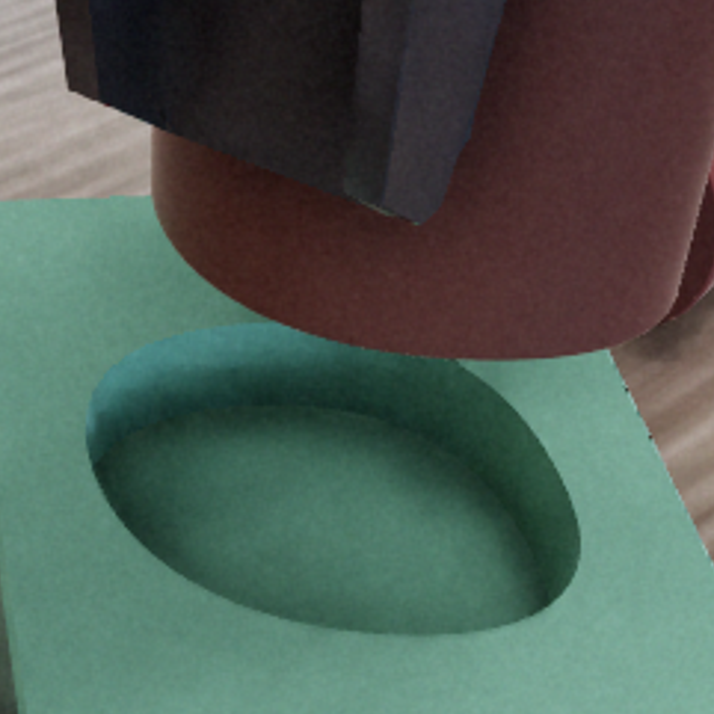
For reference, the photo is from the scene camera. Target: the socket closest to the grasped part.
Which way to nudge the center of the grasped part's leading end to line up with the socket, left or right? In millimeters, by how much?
left, 2 mm

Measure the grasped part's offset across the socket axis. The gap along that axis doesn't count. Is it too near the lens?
No

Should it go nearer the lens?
Yes

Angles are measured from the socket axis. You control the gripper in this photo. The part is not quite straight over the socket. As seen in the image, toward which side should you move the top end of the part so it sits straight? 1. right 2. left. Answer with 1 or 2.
1

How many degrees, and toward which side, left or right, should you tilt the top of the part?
3 degrees, right
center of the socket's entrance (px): [329, 468]
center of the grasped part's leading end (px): [405, 229]
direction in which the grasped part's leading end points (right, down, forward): [-0.06, 0.71, 0.70]

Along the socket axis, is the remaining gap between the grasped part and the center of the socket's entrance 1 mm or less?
no
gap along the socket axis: 21 mm
